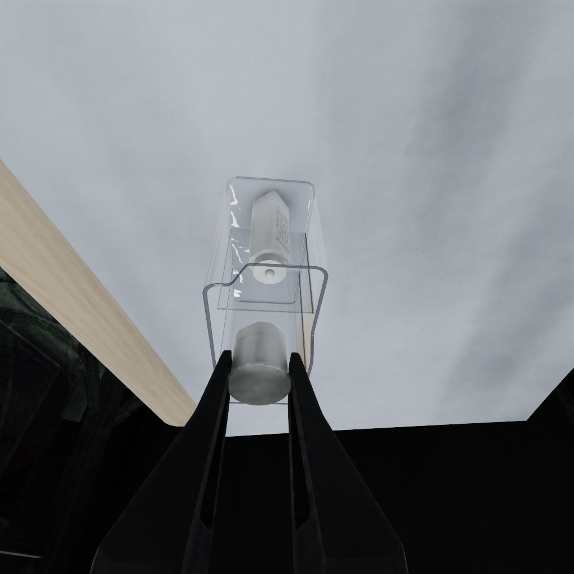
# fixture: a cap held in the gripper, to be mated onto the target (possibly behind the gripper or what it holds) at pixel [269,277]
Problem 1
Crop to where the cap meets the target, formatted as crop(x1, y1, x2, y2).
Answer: crop(170, 250, 350, 430)
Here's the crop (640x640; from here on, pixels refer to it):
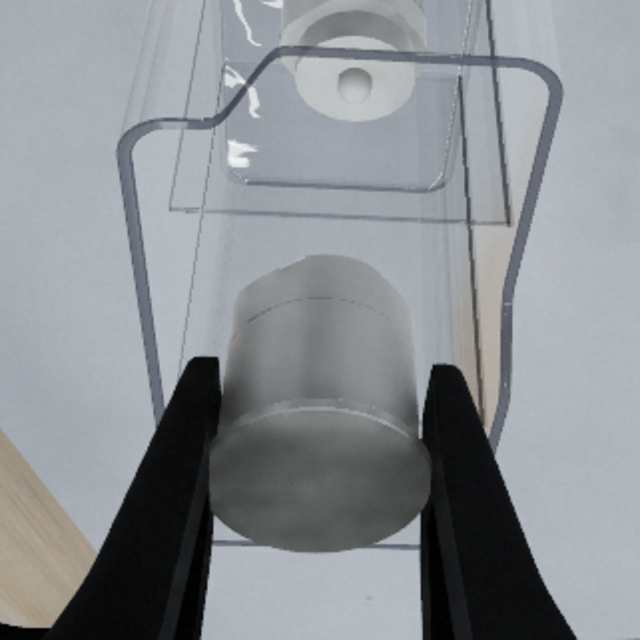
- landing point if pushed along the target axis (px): (333, 96)

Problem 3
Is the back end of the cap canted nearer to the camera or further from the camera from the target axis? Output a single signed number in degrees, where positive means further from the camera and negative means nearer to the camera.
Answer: -10

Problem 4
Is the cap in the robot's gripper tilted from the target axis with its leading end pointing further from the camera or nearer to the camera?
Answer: further
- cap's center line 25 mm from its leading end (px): (317, 477)
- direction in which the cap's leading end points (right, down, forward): [-0.04, -0.60, 0.80]

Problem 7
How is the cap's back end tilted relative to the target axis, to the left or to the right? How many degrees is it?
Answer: right, 1°
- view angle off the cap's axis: 46°
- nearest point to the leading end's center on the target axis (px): (347, 322)
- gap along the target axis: 0.0423 m
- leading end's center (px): (323, 321)
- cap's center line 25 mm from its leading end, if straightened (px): (314, 498)
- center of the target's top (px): (354, 97)
